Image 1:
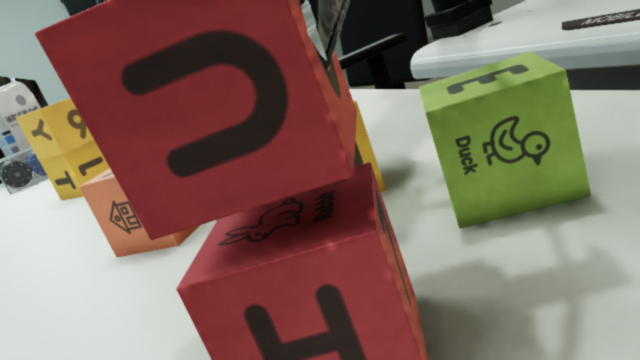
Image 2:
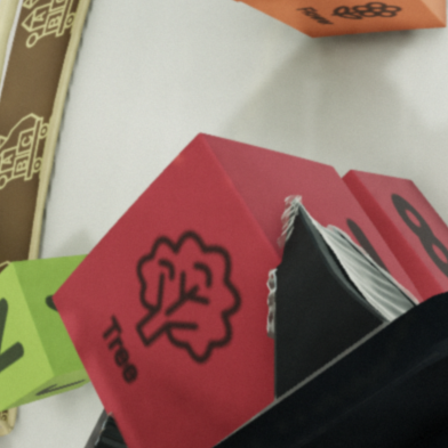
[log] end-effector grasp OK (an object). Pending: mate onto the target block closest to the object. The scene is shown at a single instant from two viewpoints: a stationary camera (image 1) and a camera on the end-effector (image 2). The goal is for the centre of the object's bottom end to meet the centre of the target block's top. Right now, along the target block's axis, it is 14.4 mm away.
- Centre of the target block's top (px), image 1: (285, 216)
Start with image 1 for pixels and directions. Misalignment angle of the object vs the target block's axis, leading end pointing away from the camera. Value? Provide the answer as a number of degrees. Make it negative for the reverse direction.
3
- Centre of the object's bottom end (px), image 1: (267, 168)
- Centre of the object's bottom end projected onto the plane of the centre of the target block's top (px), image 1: (286, 216)
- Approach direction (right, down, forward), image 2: [0.50, -0.12, 0.86]
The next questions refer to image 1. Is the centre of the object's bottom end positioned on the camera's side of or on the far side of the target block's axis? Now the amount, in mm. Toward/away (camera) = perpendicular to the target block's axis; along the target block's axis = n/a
Camera's side, 0.3 mm
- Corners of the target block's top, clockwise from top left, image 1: (223, 207), (370, 160), (378, 229), (173, 289)
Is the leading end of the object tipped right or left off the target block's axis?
Right
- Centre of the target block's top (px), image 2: (338, 303)
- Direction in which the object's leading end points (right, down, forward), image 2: [0.51, -0.07, 0.85]
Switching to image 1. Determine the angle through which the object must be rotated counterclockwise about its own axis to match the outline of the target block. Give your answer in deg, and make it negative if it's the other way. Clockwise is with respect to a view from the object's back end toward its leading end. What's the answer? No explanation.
2
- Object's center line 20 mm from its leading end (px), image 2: (267, 320)
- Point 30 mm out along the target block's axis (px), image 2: (280, 322)
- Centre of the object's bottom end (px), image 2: (312, 311)
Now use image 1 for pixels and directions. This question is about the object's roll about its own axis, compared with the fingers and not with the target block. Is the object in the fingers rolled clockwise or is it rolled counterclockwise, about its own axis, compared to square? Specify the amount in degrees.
Clockwise, 2 degrees
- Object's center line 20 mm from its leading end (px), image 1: (235, 97)
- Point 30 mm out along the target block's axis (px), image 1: (244, 112)
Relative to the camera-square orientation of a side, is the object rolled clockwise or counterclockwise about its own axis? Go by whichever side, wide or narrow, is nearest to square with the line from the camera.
Clockwise
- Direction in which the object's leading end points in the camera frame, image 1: [0.35, 0.87, 0.34]
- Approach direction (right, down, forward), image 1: [0.33, 0.89, 0.30]
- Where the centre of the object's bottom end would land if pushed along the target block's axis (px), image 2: (337, 303)
